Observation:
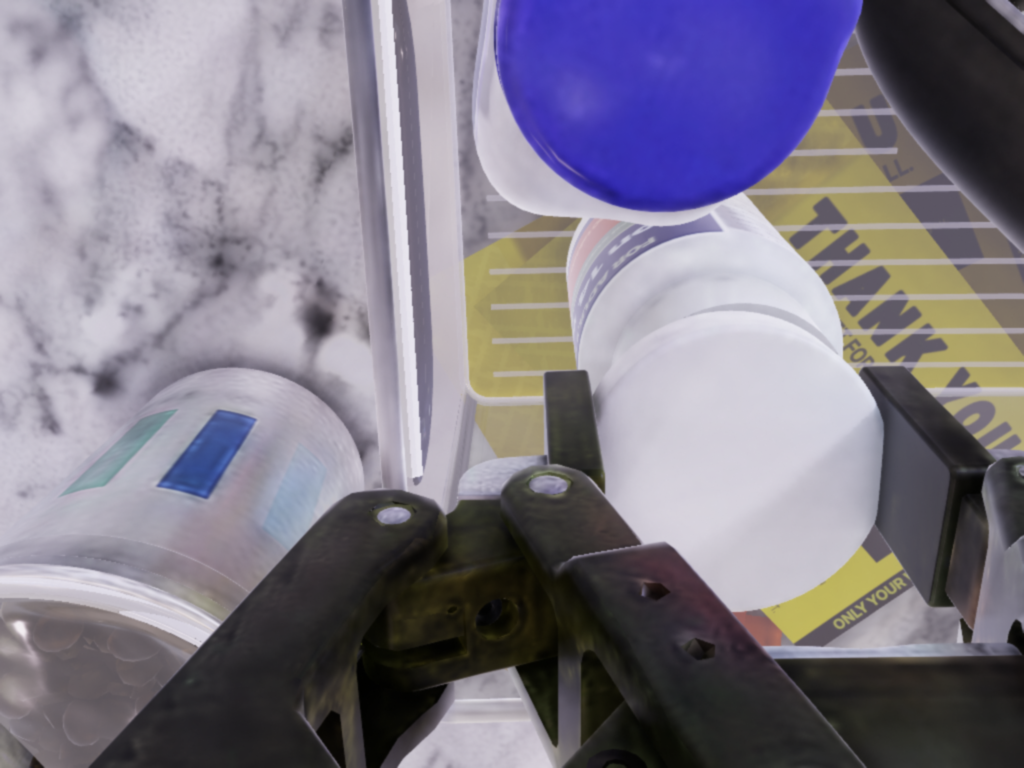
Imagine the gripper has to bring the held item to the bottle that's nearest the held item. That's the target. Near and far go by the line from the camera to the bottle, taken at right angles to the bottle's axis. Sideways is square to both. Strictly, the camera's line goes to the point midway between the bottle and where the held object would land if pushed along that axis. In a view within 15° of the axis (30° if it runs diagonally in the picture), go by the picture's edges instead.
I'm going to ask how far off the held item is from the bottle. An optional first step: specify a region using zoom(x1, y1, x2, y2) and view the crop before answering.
zoom(470, 150, 1000, 680)
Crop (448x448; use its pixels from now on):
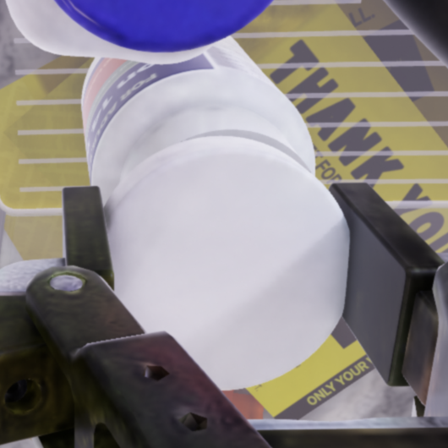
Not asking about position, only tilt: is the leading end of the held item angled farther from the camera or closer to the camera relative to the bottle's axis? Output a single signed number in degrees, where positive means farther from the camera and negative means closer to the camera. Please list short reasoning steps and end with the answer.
If it were straight, the held item would be seen about 29° from end-on
It's seen about 22° from end-on
Its rear end leans 29 - 22 = 7° closer to the camera, so its leading end points farther from the camera
=> 7
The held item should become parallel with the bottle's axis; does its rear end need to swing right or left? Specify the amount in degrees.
3° left
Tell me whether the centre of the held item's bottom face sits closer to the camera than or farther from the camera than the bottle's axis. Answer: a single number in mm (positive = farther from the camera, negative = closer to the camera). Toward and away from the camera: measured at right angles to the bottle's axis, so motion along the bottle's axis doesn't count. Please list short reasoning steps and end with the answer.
Leading end at (213, 255), bottle at (223, 222)
Gap along the axis ≈ 16.1 mm
Pushed straight on, it lands at (200, 219)
Its miss has a component of 11.0 px closer to the camera
Scale that way ≈ 4.3 px/mm
Offset = 11.0 / 4.3 = 2.6 mm
=> -2.6
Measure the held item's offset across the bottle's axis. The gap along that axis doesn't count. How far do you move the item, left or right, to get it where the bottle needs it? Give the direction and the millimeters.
4.1 mm right
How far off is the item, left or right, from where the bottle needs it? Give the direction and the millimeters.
4.1 mm left
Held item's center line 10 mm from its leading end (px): (223, 273)
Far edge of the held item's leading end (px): (255, 357)
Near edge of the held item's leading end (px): (168, 145)
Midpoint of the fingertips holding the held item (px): (208, 227)
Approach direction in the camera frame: [0.01, -0.40, 0.92]
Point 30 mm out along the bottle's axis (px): (254, 295)
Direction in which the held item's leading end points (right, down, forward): [0.02, -0.27, 0.96]
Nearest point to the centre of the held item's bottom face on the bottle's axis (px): (238, 258)
